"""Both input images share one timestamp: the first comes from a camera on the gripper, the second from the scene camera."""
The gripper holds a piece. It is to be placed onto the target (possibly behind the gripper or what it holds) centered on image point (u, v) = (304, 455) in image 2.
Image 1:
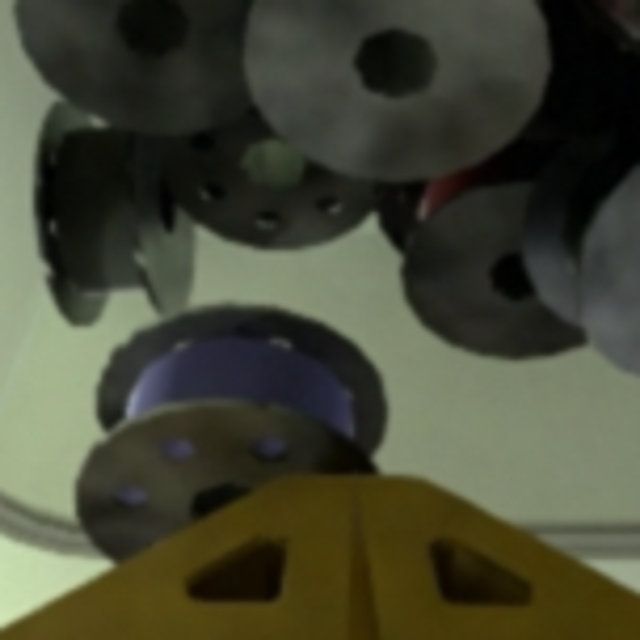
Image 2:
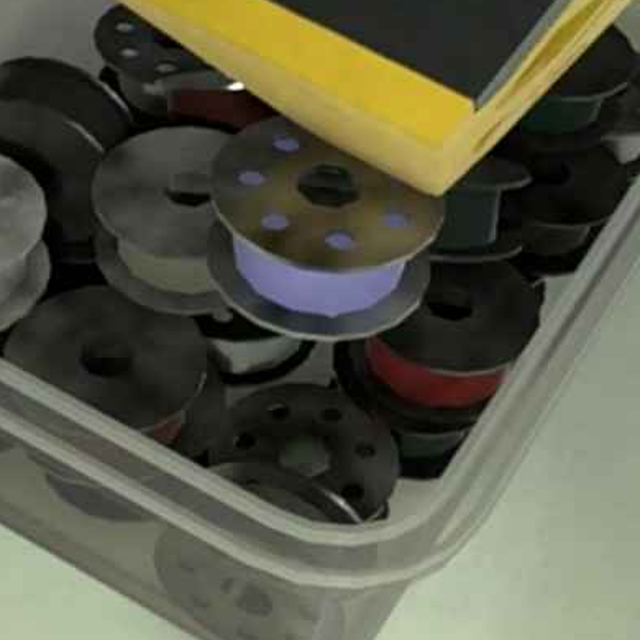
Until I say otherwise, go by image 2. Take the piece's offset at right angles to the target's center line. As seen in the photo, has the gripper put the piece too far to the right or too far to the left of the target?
It has put it too far to the left.

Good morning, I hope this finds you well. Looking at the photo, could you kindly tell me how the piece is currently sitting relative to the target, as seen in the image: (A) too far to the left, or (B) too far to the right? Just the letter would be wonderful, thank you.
A

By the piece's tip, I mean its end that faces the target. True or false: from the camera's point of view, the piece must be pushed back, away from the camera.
False
